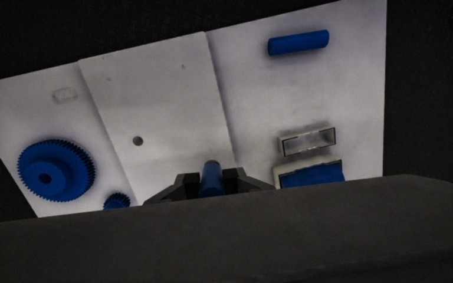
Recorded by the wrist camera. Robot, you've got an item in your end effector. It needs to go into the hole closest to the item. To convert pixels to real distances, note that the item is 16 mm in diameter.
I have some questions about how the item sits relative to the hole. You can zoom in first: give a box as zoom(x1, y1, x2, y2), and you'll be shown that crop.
zoom(150, 120, 260, 230)
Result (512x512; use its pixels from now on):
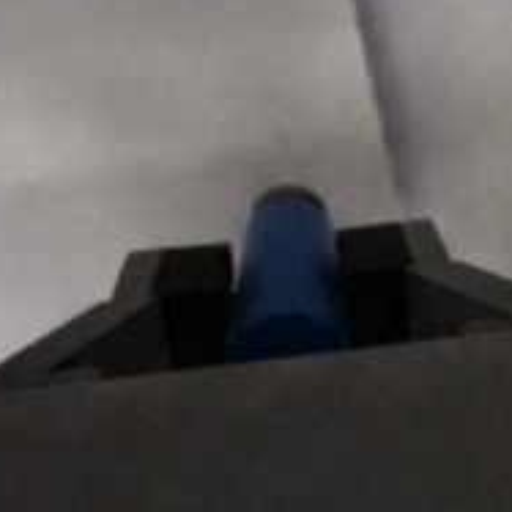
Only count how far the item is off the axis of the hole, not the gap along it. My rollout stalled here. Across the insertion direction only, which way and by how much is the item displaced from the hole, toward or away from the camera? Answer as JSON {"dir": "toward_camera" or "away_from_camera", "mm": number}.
{"dir": "toward_camera", "mm": 10.0}
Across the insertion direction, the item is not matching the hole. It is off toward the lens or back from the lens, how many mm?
Toward the lens, 10.0 mm.
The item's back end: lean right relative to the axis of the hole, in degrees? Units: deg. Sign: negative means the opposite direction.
-0.6
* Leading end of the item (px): [289, 241]
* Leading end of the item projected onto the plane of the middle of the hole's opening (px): [288, 178]
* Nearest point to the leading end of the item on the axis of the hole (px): [290, 292]
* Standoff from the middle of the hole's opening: 2.99 cm
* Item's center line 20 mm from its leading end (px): [289, 285]
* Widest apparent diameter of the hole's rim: 80 px
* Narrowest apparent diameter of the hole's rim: 73 px
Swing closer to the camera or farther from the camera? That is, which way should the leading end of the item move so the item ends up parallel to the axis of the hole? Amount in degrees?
6.2° closer
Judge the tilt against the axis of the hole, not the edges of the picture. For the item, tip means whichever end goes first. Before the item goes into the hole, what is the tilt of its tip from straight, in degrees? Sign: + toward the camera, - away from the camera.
-6.2°
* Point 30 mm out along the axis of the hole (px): [290, 292]
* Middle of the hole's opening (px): [288, 222]
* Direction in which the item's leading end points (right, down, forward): [-0.07, -0.17, 0.98]
